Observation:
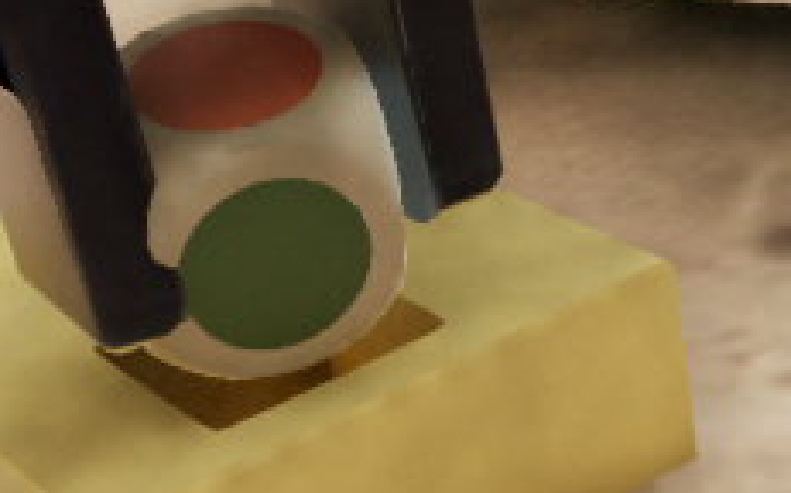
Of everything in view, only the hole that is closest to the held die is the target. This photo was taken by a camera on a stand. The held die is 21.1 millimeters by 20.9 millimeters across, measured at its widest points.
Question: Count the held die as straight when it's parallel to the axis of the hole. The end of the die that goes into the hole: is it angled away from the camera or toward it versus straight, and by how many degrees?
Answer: Away from the camera, 12°

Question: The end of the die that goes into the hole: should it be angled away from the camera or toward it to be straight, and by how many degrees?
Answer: Toward the camera, 12°

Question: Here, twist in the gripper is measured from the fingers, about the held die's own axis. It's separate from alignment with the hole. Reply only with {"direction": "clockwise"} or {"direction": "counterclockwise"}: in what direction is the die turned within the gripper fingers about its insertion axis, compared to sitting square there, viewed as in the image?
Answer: {"direction": "clockwise"}

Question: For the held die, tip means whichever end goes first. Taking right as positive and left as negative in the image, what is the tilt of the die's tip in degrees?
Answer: -4°

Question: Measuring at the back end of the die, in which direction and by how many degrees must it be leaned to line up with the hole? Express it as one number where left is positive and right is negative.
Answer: +4°

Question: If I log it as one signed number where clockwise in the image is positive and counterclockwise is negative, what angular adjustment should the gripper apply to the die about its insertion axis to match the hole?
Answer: -18°

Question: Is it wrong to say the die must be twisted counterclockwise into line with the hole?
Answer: No
